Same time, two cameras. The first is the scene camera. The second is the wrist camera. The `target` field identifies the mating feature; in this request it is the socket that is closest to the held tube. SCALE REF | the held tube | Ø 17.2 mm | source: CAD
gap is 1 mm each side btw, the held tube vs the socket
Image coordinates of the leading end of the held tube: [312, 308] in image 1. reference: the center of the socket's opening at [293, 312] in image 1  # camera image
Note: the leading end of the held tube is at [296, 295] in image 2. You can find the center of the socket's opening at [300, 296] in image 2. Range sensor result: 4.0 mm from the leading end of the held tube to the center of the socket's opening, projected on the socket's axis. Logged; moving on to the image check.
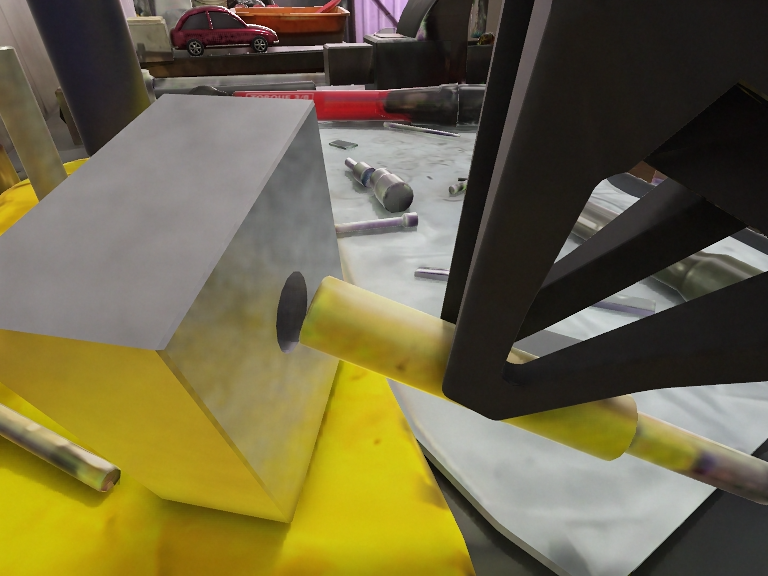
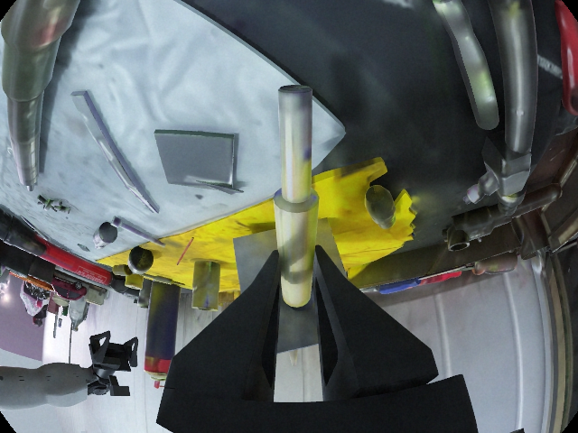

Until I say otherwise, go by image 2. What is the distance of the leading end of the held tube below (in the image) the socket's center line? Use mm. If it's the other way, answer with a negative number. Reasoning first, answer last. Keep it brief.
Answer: Leading end at [296, 295], socket at [300, 296]
Gap along the axis ≈ 4.0 mm
Pushed straight in, it lands at [296, 296]
Its miss has a component of 0.1 px up in the image
Scale that way ≈ 1.53 px/mm
Offset = 0.1 / 1.53 = 0.1 mm
=> -0.1
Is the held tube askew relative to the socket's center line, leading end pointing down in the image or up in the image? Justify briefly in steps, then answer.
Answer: Leading end at [296, 295]
50 mm back along its center line: [296, 243]
If it were straight, that would be at [294, 275]
The difference has a component of 33.5 px up in the image
At about 2.16 px/mm, that's 33.5 / 2.16 = 15.5 mm
Its rear end leans asin(15.5 / 50) = 18° that way, so its leading end points down in the image
=> down
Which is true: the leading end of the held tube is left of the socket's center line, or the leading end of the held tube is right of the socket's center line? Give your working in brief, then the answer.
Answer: Leading end at [296, 295], socket at [300, 296]
Gap along the axis ≈ 4.0 mm
Pushed straight in, it lands at [296, 296]
Its miss has a component of 3.4 px left
Scale that way ≈ 1.58 px/mm
Offset = 3.4 / 1.58 = 2.2 mm
=> left
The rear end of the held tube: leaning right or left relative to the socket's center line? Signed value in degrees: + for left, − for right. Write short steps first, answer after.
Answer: Leading end at [296, 295]
50 mm back along its center line: [296, 243]
If it were straight, that would be at [294, 275]
The difference has a component of 2.1 px right
At about 2.29 px/mm, that's 2.1 / 2.29 = 0.9 mm
Its rear end leans asin(0.9 / 50) = 1° that way, so its leading end points left
=> -1
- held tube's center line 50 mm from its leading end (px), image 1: [509, 384]
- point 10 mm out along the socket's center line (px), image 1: [334, 317]
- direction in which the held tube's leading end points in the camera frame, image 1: [-0.93, -0.36, -0.02]
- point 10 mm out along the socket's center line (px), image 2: [300, 293]
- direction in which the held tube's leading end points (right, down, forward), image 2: [0.02, 0.73, 0.69]
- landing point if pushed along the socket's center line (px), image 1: [296, 306]
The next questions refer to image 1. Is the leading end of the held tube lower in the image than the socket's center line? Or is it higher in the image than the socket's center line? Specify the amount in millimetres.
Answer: higher, 1.3 mm
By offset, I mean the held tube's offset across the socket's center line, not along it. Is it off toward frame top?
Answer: Yes
